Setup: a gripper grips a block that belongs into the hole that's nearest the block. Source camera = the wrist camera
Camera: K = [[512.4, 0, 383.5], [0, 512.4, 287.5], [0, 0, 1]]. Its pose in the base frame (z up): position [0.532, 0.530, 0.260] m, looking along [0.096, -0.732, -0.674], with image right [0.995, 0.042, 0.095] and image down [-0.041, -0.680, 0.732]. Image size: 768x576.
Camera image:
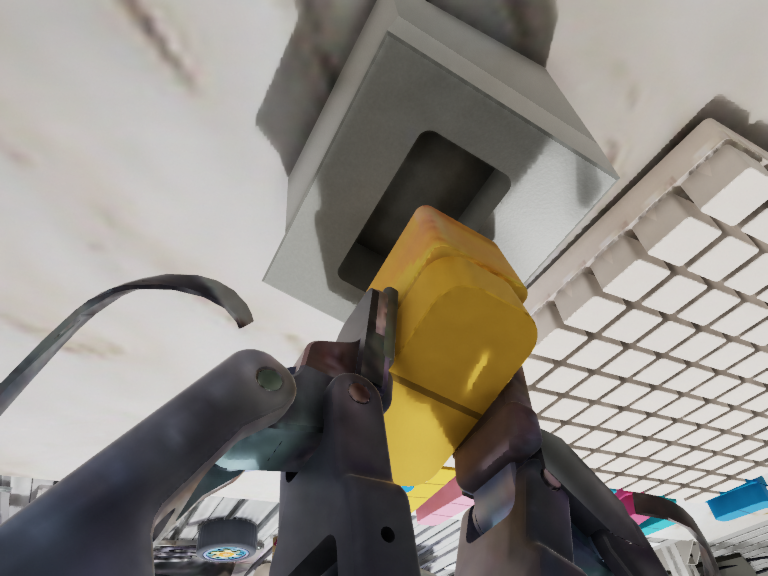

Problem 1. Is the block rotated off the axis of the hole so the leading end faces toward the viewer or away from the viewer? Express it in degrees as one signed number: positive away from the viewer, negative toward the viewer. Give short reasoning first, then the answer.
Leading end at [412, 300]
50 mm back along its center line: [431, 381]
If it were straight, that would be at [398, 406]
The difference has a component of 25.7 px toward the viewer
At about 2.63 px/mm, that's 25.7 / 2.63 = 9.8 mm
Its rear end leans asin(9.8 / 50) = 11° that way, so its leading end points away from the viewer
Answer: 11

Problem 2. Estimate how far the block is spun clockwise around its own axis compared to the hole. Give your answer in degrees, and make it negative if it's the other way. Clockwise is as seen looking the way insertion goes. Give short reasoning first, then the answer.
Across its leading end, its midline runs from [372, 280] to [451, 320]
Matched to the hole, that would run from [372, 280] to [451, 319]
So it's rolled about 1° clockwise
Answer: 1

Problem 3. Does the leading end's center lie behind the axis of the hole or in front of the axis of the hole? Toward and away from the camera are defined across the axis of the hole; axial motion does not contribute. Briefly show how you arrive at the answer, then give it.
Leading end at [412, 300], hole at [417, 232]
Gap along the axis ≈ 12.7 mm
Pushed straight in, it lands at [415, 280]
Its miss has a component of 48.5 px away from the viewer
Scale that way ≈ 2.37 px/mm
Offset = 48.5 / 2.37 = 20.5 mm
Answer: Behind

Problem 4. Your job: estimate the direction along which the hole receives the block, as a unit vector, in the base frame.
[0.23, -0.21, -0.95]

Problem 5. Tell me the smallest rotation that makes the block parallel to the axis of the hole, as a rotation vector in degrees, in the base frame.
[10, -9, 4]

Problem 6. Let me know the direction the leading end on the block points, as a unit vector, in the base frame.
[0.06, -0.40, -0.92]
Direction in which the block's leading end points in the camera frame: [-0.05, -0.40, 0.91]
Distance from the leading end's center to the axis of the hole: 20.6 mm
